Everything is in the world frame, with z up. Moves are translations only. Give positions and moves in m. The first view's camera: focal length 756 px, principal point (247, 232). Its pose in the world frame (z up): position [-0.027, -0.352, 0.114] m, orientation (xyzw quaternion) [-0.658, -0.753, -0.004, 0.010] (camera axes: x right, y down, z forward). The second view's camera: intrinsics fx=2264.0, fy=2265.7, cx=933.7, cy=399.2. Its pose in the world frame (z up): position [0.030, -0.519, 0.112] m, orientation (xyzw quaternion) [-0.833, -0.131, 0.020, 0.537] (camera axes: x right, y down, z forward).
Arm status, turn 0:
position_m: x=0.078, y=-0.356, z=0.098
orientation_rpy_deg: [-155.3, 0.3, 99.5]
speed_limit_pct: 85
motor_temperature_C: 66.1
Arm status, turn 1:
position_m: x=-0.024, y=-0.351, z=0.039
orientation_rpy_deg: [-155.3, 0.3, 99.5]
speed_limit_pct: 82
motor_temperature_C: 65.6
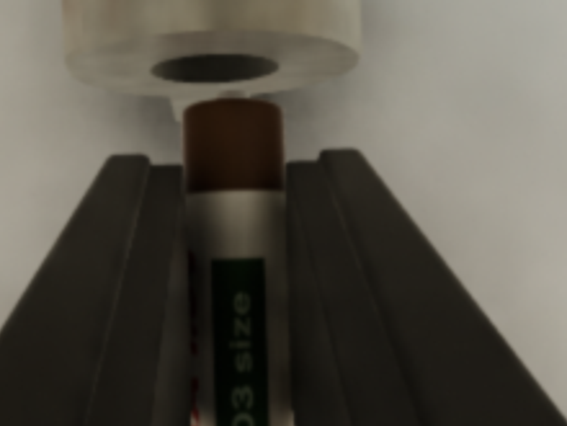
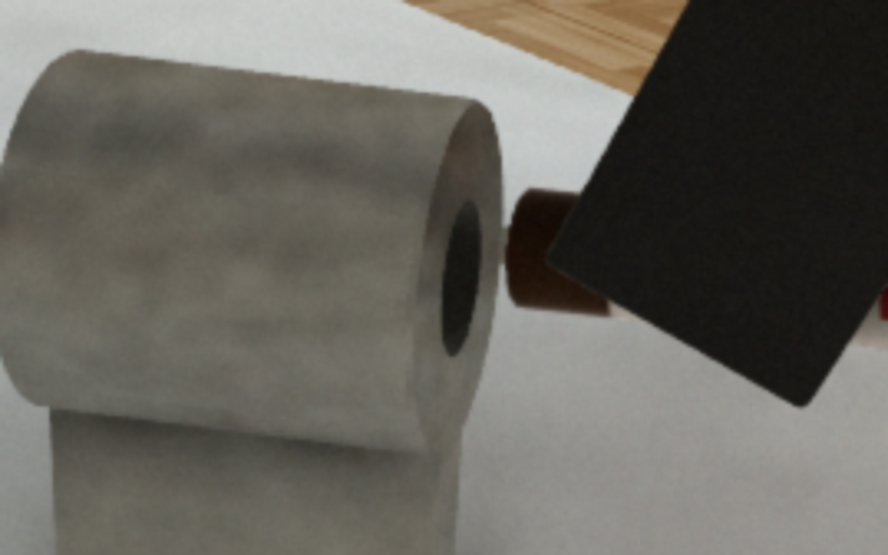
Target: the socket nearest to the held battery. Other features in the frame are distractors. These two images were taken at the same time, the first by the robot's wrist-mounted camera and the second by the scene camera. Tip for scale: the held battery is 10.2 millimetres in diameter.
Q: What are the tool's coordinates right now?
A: x=-0.024, y=-0.351, z=0.039
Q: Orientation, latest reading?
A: [-155.3, 0.3, 99.5]
